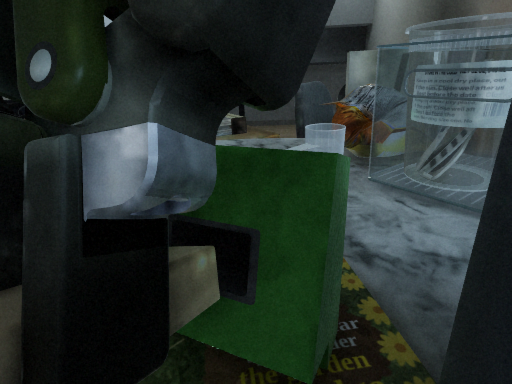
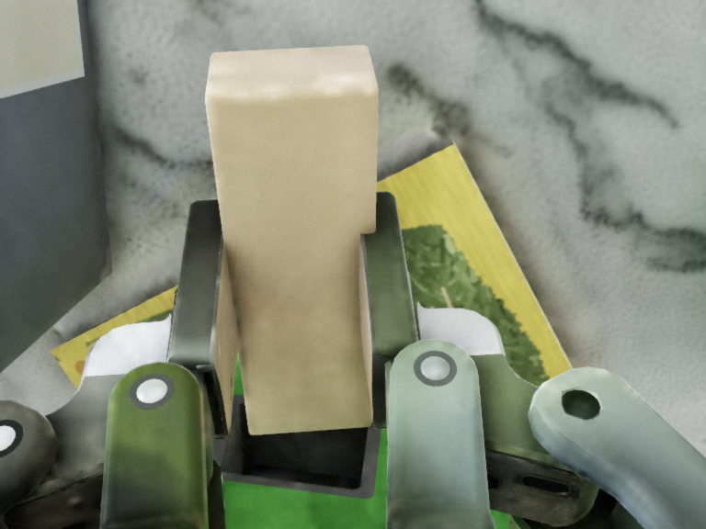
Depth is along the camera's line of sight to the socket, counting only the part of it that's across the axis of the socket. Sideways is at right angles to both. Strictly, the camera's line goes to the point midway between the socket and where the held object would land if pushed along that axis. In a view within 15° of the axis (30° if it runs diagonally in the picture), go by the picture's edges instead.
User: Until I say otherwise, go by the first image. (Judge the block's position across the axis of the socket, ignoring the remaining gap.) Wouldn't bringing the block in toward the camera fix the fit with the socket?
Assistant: Yes
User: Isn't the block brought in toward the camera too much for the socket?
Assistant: No
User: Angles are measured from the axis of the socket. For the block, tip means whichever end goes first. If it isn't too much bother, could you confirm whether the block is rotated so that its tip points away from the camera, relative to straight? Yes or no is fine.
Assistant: Yes
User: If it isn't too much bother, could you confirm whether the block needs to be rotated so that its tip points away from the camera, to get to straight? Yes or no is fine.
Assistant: No
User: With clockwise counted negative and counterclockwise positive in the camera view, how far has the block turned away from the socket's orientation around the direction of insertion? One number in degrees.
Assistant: +11.6°
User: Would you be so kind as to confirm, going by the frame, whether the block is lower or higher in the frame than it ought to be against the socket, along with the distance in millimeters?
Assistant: Lower, 1.0 mm
